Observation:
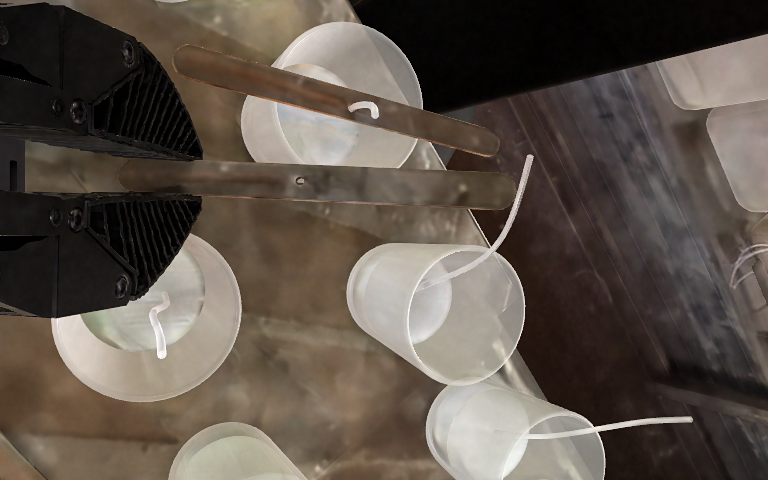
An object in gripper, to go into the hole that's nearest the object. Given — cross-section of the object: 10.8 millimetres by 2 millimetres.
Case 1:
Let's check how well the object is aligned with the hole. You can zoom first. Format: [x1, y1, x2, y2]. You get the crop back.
[0, 10, 280, 290]
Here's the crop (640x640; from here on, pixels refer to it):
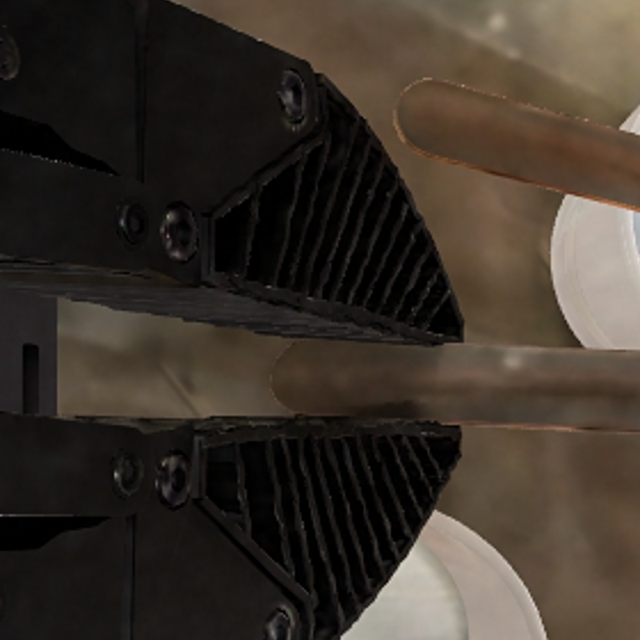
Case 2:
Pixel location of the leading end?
[273, 376]
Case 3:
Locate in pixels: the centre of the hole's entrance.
[30, 388]
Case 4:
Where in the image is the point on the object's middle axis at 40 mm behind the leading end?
[562, 388]
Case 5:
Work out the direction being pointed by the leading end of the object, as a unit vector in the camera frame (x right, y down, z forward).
[-0.99, -0.05, 0.11]
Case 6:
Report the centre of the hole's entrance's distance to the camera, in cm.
22.4 cm
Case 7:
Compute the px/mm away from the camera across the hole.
5.1
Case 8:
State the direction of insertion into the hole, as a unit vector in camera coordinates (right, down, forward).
[-1.00, -0.03, 0.09]
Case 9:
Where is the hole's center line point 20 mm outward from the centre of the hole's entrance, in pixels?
[169, 391]
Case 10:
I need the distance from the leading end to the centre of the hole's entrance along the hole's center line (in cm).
3.4 cm
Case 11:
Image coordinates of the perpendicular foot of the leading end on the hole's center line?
[272, 394]
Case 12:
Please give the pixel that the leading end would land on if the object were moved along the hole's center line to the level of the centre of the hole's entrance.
[32, 369]
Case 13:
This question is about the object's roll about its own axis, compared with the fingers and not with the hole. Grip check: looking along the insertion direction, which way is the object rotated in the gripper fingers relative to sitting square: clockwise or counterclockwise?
Clockwise
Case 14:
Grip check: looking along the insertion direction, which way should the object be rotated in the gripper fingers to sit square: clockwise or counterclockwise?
Counterclockwise
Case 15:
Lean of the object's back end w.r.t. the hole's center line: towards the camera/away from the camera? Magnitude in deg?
towards, 1 deg
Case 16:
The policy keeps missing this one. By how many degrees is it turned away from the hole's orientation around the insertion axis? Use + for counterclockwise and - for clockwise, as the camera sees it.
-11°
